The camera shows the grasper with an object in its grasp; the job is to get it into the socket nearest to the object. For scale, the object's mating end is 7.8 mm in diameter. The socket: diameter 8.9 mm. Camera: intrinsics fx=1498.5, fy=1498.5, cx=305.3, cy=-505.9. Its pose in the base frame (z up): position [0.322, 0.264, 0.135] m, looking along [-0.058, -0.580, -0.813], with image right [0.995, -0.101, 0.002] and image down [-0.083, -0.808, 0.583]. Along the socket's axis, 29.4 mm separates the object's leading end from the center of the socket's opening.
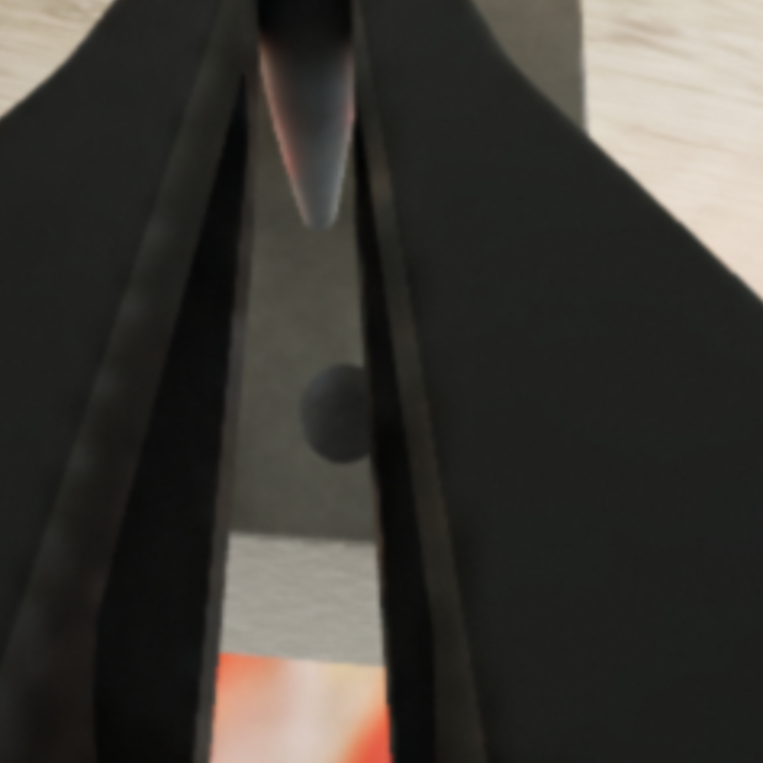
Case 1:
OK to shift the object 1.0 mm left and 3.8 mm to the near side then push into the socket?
No. Swing the object's rear end 4 deg left, pivoting on its leading end. Then make that move, and slide it straight in.

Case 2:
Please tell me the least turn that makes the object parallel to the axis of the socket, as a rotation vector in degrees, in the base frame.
[0, 0, 4]

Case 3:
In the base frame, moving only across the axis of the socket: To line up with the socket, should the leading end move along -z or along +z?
+z

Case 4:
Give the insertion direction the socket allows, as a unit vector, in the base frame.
[0.00, -1.00, 0.00]

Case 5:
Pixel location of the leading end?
(318, 213)

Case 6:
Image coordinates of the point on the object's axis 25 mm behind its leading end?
(309, 43)

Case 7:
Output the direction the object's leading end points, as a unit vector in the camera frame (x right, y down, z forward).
[0.03, 0.82, 0.58]

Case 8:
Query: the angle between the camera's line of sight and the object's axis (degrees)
29 deg

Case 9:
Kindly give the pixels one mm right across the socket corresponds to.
10.3

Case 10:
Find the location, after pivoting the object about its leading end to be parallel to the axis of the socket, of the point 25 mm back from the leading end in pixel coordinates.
(288, 46)

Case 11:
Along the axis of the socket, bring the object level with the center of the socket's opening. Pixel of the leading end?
(347, 369)
